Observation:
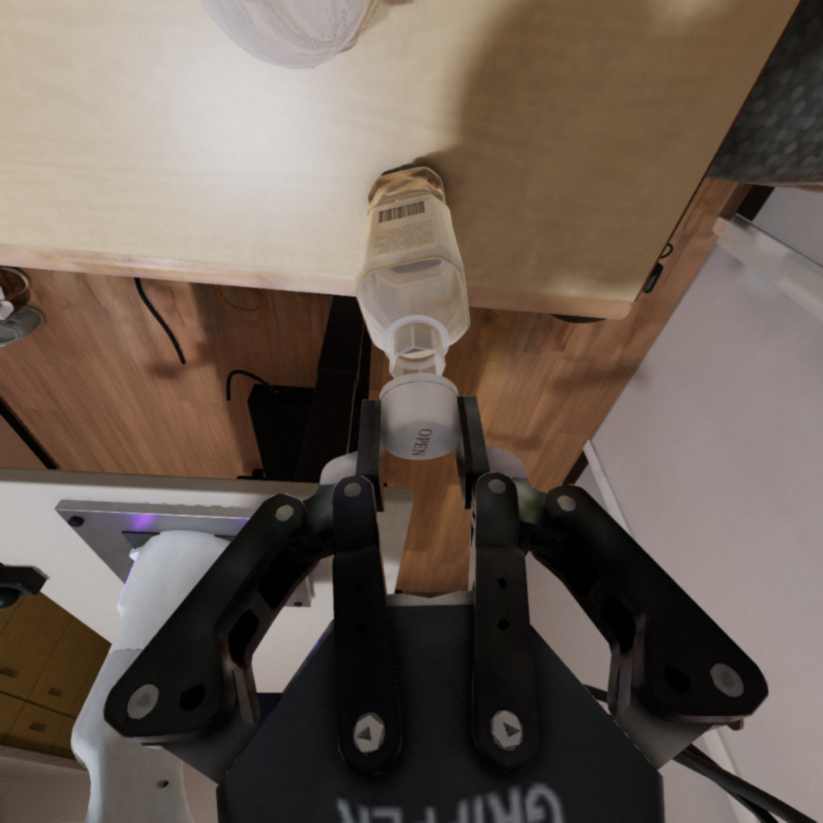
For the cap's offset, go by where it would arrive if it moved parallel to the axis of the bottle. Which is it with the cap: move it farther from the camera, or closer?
Move it farther from the camera, 7.0 mm.

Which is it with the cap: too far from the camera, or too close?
Too close to the camera, 7.0 mm.

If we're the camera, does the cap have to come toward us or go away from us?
away from us

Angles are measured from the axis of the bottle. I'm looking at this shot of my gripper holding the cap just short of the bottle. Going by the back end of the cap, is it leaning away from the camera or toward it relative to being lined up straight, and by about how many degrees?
Away from the camera, 11.2°

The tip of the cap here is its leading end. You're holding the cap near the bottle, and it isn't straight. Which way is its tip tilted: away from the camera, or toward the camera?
toward
